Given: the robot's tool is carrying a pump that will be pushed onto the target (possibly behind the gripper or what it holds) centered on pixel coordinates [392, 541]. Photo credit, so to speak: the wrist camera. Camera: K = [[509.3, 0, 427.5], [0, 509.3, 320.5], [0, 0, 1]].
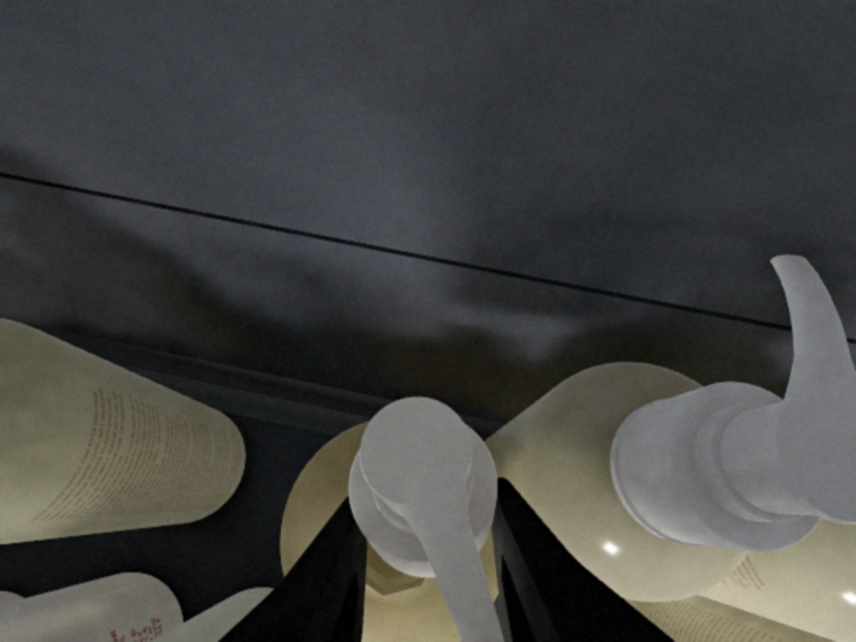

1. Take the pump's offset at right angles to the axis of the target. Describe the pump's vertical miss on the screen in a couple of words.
Too far up

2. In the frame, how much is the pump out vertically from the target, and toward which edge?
9 mm, toward the top edge

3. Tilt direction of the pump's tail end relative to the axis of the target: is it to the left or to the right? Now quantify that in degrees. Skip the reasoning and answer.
5° left

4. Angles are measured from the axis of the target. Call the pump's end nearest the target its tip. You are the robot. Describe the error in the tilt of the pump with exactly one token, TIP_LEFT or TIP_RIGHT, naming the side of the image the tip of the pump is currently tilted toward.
TIP_RIGHT

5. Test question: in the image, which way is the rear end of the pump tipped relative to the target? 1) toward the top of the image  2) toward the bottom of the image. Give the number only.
1

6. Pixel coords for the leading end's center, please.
(427, 504)

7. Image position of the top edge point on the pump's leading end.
(428, 440)

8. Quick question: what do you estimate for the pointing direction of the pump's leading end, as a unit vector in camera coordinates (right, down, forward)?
[0.05, 0.53, 0.85]

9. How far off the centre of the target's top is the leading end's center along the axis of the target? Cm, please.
Unclear when looking along the axis: roughly 0.5 to 2 cm. A look from the side would settle it.

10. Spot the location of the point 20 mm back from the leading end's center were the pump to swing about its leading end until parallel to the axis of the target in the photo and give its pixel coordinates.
(431, 506)

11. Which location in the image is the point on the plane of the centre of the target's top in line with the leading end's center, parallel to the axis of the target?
(425, 503)

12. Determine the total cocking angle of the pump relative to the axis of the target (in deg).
14
